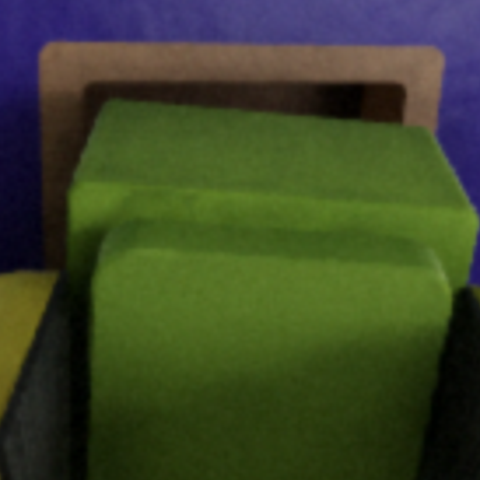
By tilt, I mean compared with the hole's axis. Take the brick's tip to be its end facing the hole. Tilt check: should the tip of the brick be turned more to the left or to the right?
left
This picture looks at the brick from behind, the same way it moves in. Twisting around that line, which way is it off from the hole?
Clockwise.
